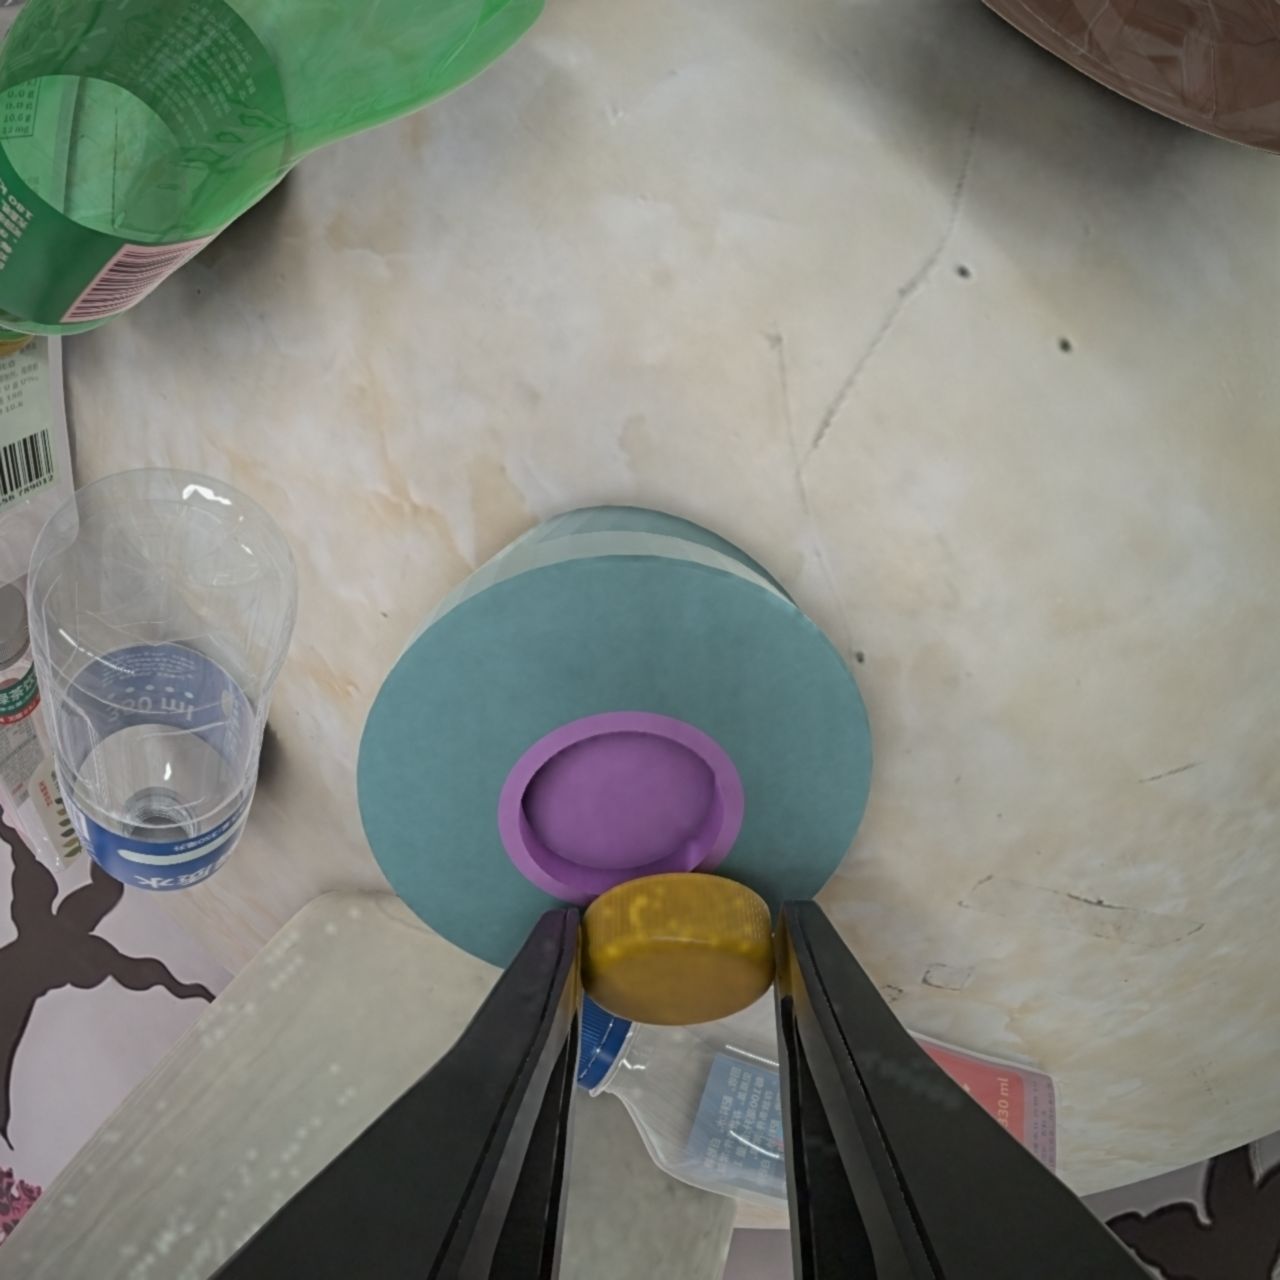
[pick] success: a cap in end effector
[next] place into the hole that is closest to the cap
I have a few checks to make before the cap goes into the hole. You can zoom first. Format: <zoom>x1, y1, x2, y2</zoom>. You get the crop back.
<zoom>400, 620, 870, 1090</zoom>
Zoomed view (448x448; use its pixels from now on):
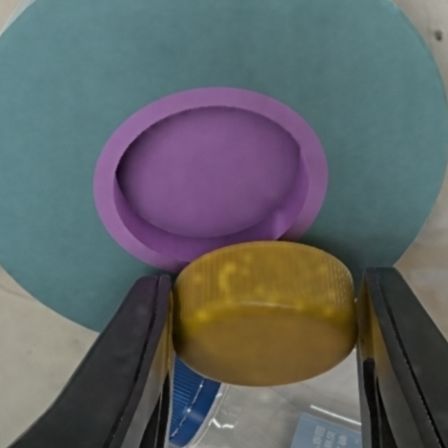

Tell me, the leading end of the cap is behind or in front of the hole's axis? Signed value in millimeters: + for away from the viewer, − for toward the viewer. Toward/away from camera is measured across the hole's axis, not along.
18.8

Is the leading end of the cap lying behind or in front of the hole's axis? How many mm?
18.8 mm behind

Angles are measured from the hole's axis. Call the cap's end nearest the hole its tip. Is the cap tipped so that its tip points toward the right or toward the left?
Its tip points toward the right.

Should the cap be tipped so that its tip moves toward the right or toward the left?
Its tip should move toward the left.

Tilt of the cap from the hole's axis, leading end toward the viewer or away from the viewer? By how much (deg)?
9° toward

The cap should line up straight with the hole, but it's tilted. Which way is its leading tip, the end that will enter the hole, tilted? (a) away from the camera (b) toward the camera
b
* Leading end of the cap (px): (263, 294)
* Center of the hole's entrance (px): (212, 191)
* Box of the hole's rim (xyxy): [113, 106, 309, 262]
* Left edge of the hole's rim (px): (115, 207)
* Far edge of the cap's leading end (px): (272, 337)
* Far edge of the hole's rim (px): (227, 261)
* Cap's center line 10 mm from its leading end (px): (265, 346)
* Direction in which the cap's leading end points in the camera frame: [0.00, -0.51, 0.86]
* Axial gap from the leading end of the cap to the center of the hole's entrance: 6.3 mm
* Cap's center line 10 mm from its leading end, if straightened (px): (273, 339)
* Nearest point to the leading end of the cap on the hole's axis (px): (216, 216)
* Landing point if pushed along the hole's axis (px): (257, 269)
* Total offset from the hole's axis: 19.5 mm
